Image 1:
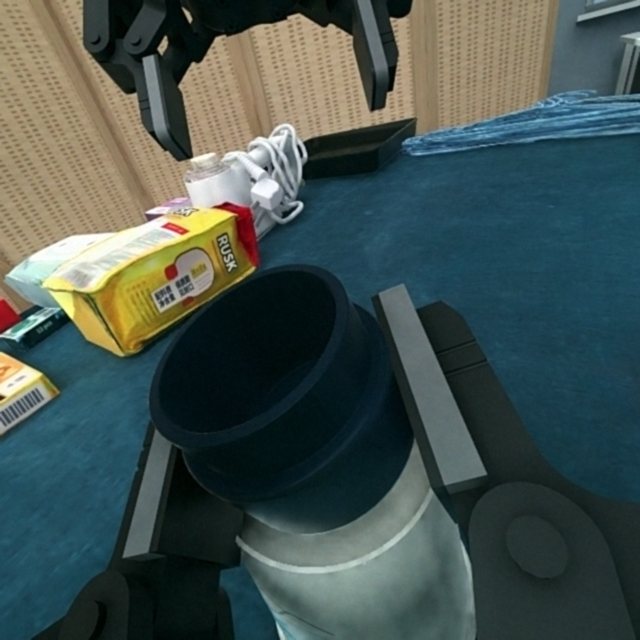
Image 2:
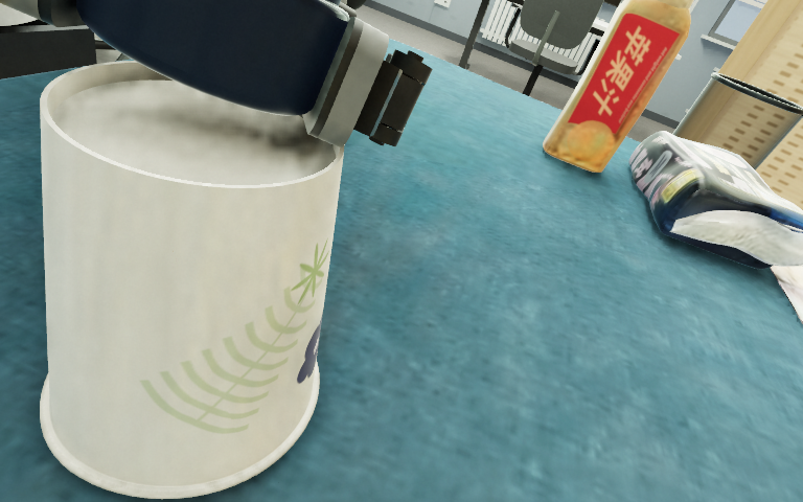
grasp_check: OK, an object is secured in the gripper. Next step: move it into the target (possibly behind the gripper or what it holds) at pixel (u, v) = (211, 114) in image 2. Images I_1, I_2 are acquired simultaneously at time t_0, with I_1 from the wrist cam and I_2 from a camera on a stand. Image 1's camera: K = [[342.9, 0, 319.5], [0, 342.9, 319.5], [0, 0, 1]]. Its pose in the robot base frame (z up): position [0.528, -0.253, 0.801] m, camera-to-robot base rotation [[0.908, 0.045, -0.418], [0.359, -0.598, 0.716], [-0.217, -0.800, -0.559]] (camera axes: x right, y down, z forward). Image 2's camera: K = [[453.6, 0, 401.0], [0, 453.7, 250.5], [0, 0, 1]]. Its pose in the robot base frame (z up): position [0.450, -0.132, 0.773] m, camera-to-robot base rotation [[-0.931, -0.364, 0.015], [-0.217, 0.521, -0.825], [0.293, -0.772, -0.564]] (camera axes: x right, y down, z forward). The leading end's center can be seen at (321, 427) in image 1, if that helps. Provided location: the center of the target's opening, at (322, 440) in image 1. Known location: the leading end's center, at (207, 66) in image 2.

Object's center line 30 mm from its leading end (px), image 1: (246, 341)
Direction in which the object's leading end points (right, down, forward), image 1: [0.41, 0.66, 0.63]
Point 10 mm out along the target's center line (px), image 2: (214, 63)
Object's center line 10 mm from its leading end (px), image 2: (223, 13)
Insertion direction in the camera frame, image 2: [-0.29, 0.77, 0.56]
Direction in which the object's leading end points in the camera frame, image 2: [-0.46, 0.80, 0.38]
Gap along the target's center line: 8.2 mm
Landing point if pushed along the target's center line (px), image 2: (205, 107)
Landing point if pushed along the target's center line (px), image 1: (329, 449)
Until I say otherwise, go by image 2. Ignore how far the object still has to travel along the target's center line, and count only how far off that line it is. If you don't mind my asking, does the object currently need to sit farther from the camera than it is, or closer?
closer
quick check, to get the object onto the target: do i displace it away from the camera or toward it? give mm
toward the camera, 2.8 mm
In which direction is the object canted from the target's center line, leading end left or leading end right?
Left
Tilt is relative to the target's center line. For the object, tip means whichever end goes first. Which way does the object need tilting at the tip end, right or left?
Right
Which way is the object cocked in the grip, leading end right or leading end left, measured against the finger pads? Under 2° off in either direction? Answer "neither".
neither
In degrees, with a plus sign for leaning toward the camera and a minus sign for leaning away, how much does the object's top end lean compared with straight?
-6°
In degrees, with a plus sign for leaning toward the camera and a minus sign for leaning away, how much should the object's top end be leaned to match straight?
+6°
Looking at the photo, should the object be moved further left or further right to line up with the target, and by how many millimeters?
Further right, 1.2 mm
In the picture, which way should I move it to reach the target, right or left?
right
